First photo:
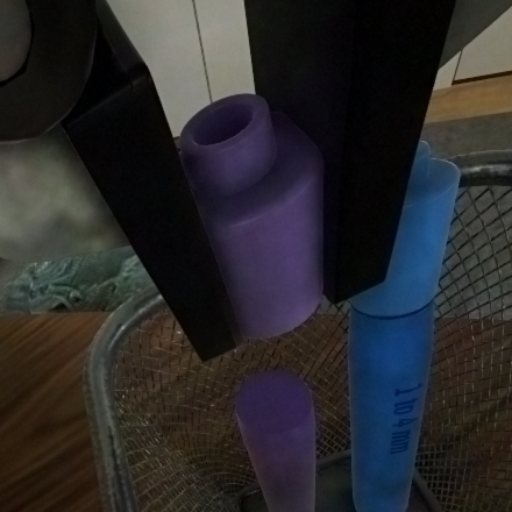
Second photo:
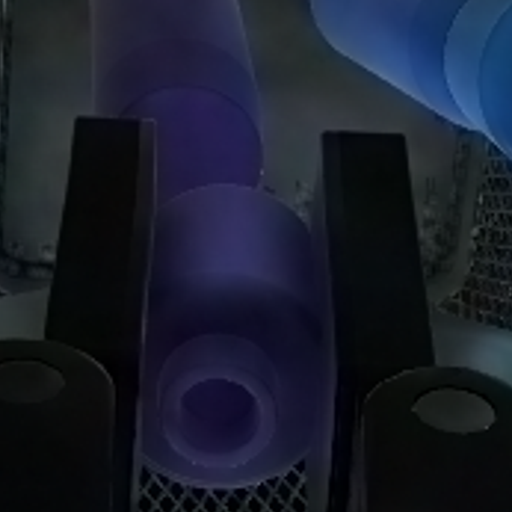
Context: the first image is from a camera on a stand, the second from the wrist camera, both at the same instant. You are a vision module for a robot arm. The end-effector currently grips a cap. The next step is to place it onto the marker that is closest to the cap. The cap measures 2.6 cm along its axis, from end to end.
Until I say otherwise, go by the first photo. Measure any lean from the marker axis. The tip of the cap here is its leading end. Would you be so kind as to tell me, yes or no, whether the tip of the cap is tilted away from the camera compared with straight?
Yes
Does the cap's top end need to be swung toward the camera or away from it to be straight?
The top end needs to be swung away from the camera.
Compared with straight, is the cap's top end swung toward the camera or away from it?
The top end is swung toward the camera.
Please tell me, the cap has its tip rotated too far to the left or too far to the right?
Too far to the right.
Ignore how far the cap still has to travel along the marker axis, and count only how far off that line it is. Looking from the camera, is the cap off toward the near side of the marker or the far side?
Far side
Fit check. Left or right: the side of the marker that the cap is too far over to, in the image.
Right
